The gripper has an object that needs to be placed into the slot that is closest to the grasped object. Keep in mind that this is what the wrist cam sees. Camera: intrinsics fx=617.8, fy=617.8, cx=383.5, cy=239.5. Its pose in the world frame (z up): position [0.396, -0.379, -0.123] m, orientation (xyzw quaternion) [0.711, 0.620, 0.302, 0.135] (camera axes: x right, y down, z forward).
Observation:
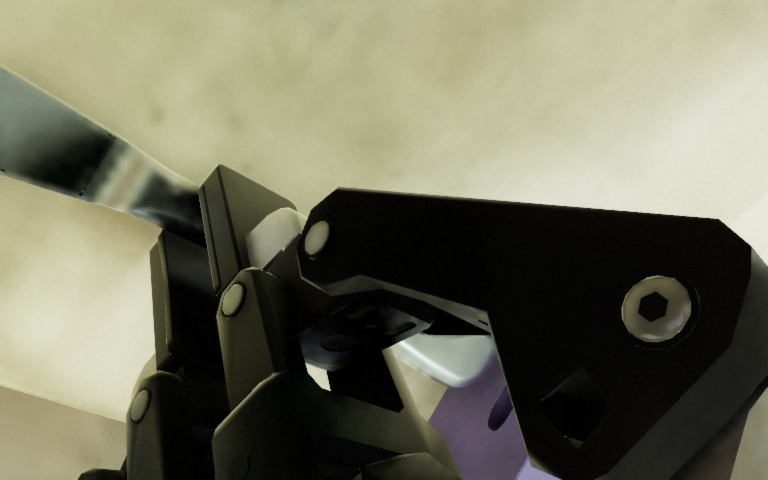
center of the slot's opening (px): (510, 394)
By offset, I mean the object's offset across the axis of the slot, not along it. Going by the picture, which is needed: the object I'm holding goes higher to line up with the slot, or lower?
lower
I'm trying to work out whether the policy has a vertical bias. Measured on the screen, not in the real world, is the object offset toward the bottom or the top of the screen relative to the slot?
Top
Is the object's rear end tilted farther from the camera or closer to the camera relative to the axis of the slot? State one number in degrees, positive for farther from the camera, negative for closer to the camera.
-2
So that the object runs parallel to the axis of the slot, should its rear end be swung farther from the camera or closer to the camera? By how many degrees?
2° farther
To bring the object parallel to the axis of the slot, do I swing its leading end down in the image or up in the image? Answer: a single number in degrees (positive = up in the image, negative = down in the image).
-1
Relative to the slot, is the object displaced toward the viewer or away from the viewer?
Away from the viewer
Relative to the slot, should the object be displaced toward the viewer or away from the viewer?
Toward the viewer
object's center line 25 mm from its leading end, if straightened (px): (437, 334)
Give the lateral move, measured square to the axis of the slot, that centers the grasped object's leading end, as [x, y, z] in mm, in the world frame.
[2.5, -2.5, 6.3]
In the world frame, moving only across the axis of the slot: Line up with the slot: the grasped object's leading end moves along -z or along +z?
+z
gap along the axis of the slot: 10.5 mm
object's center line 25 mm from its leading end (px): (438, 336)
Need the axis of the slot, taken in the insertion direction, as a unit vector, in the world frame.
[0.71, 0.71, 0.00]
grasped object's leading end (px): (490, 361)
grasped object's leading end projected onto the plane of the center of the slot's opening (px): (510, 372)
